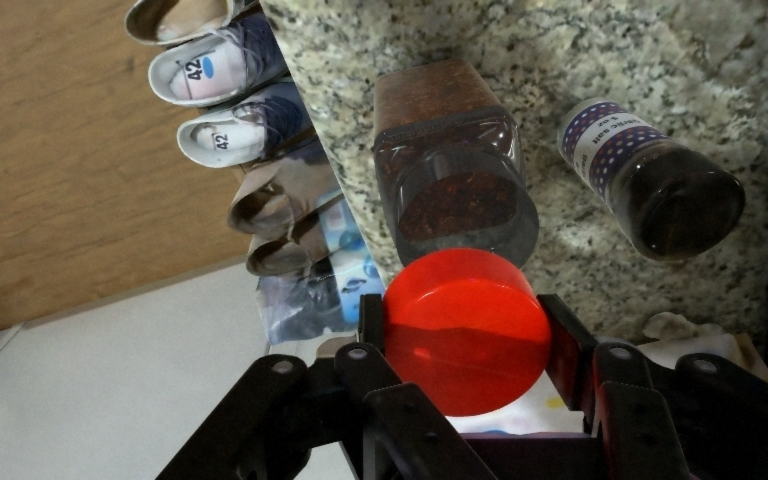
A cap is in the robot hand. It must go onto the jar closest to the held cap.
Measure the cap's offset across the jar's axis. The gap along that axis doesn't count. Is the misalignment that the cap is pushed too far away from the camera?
Yes
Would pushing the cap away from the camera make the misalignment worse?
Yes
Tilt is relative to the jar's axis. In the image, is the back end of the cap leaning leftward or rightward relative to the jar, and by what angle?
Rightward, 2°
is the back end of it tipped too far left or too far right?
right
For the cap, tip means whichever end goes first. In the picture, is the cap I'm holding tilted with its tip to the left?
Yes
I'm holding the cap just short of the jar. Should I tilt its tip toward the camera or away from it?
Toward the camera.
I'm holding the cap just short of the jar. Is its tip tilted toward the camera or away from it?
Away from the camera.
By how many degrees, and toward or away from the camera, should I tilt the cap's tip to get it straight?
6 degrees, toward the camera.
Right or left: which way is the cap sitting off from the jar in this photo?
left
